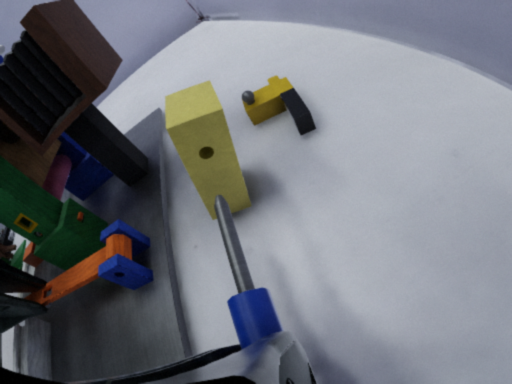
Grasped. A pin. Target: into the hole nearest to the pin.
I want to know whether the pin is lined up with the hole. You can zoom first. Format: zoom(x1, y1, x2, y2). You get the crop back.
zoom(150, 120, 310, 280)
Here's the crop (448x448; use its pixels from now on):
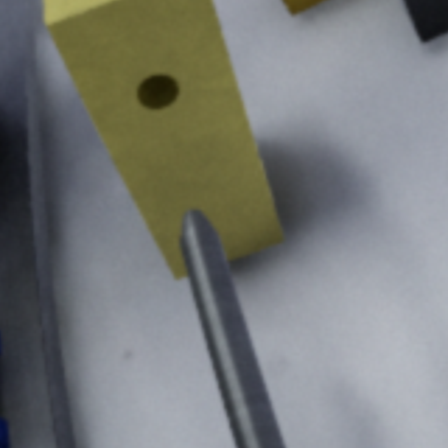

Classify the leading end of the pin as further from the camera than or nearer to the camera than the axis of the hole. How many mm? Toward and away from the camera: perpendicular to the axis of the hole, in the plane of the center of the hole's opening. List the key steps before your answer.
Leading end at (192, 213), hole at (158, 92)
Gap along the axis ≈ 23.3 mm
Pushed straight in, it lands at (165, 118)
Its miss has a component of 27.9 px further from the camera
Scale that way ≈ 4.58 px/mm
Offset = 27.9 / 4.58 = 6.1 mm
Final answer: 6.1 mm further

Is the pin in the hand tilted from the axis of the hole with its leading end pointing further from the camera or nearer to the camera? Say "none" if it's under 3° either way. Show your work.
Leading end at (192, 213)
30 mm back along its center line: (244, 395)
If it were straight, that would be at (243, 383)
The difference has a component of 14.1 px further from the camera
At about 3.66 px/mm, that's 14.1 / 3.66 = 3.9 mm
Its tail end leans asin(3.9 / 30) = 7° that way, so its leading end points nearer to the camera
Final answer: nearer
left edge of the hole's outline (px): (137, 97)
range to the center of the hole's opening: 12.0 cm
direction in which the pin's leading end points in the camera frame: [-0.30, -0.78, 0.55]
